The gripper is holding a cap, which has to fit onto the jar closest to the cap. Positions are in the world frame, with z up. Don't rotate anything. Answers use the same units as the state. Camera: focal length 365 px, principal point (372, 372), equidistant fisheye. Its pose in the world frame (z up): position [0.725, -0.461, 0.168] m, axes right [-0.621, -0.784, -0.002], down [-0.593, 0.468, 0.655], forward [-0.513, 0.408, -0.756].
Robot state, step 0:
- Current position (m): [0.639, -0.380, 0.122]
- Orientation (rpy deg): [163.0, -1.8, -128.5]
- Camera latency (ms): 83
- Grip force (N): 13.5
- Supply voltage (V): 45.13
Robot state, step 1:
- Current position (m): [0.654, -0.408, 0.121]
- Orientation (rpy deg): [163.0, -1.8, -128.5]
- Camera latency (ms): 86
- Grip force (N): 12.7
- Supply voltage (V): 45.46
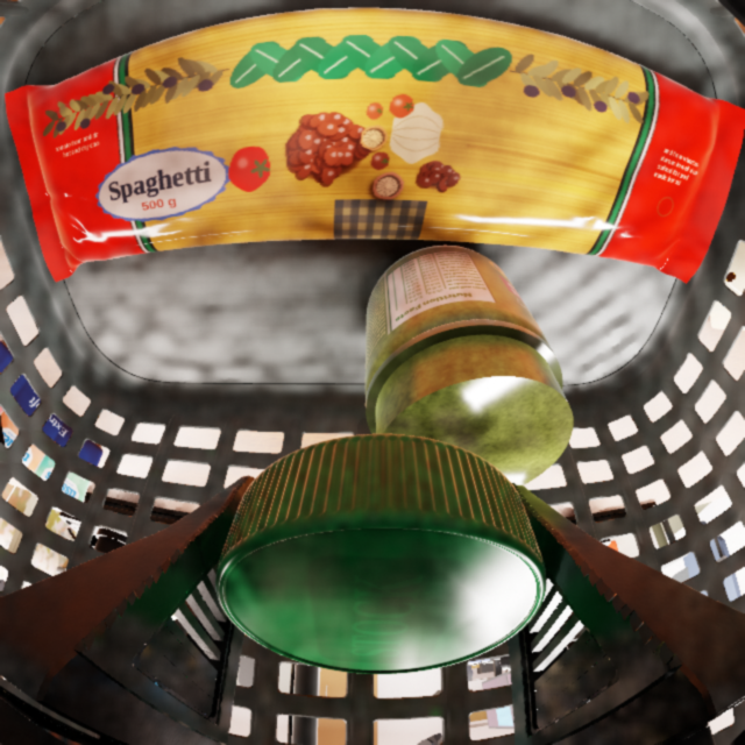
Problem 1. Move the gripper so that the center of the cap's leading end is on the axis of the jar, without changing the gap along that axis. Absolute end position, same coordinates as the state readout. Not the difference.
[0.634, -0.429, 0.121]
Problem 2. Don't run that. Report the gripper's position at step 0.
[0.639, -0.380, 0.122]
